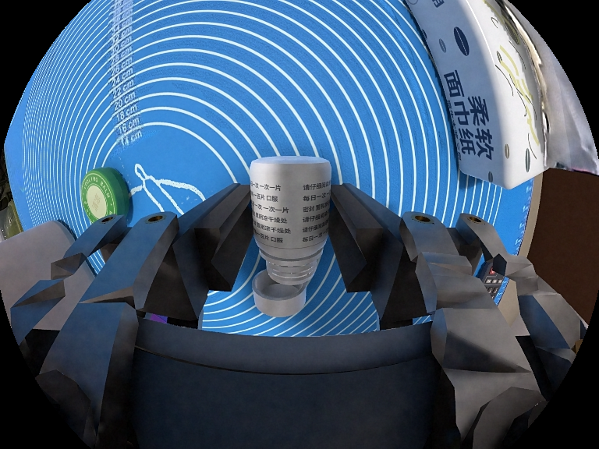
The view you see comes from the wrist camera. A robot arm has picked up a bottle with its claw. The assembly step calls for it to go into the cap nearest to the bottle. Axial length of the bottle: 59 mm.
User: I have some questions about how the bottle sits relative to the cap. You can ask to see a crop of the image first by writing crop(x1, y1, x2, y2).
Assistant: crop(170, 170, 390, 390)
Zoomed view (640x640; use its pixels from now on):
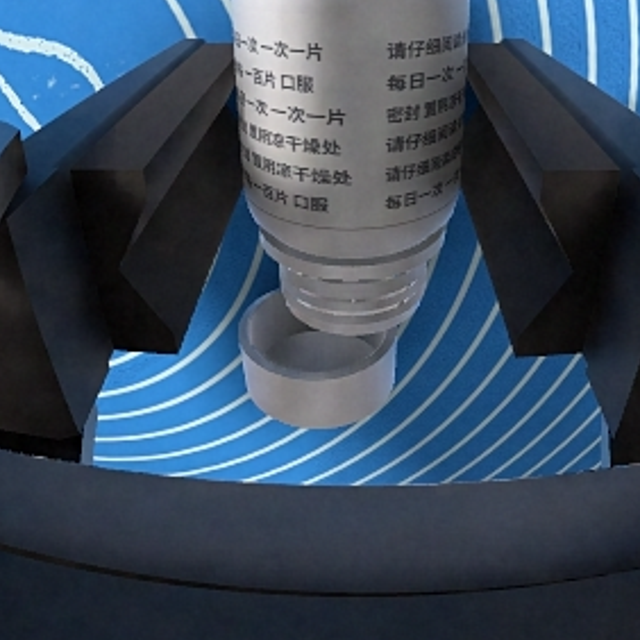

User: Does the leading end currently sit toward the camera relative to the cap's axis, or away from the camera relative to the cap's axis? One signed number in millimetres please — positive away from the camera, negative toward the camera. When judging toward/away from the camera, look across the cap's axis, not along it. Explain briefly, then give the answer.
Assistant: Leading end at [353, 294], cap at [317, 324]
Gap along the axis ≈ 10.1 mm
Pushed straight in, it lands at [354, 335]
Its miss has a component of 12.8 px toward the camera
Scale that way ≈ 3.18 px/mm
Offset = 12.8 / 3.18 = 4.0 mm
Answer: -4.0

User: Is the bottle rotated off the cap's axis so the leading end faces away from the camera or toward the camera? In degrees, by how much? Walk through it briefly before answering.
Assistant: If it were straight, the bottle would be seen about 54° from end-on
It's seen about 55° from end-on
Its tail end leans 55 - 54 = 1° away from the camera, so its leading end points toward the camera
Answer: Toward, 1°
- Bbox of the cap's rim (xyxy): [248, 284, 386, 371]
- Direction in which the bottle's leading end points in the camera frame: [-0.01, 0.93, 0.38]
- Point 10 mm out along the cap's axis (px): [314, 283]
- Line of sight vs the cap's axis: 51°
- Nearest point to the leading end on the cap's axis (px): [314, 283]
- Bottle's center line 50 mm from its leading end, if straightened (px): [351, 22]
